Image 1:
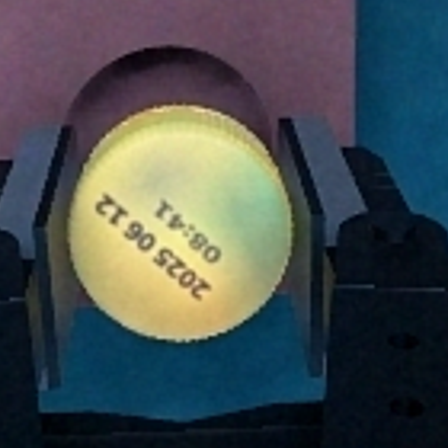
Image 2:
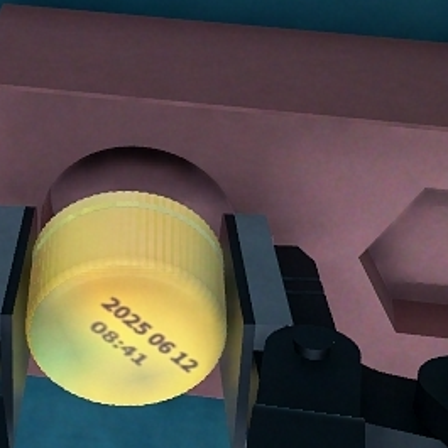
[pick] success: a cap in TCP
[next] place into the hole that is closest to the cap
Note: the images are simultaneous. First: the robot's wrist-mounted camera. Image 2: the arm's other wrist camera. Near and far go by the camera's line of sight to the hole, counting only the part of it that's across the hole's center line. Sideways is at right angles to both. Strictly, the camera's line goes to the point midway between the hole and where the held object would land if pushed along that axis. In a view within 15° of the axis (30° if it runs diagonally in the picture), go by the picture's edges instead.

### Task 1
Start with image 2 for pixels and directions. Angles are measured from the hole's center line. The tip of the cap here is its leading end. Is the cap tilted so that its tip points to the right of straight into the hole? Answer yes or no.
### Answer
no

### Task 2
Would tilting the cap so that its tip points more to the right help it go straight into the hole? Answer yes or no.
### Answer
yes

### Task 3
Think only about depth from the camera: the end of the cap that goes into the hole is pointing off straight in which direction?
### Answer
Toward the camera

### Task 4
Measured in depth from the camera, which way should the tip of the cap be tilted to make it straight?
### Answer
Away from the camera

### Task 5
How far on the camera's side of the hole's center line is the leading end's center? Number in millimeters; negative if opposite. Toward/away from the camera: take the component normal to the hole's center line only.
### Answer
4.2
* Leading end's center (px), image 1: [180, 208]
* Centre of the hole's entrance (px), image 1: [167, 152]
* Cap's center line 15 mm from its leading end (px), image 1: [180, 232]
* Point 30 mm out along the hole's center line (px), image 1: [192, 208]
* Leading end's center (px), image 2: [127, 266]
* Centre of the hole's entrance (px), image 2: [138, 233]
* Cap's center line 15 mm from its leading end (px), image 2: [125, 332]
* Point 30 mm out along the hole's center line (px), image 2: [114, 341]
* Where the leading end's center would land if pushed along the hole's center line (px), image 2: [139, 212]
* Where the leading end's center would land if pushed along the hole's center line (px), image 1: [168, 177]
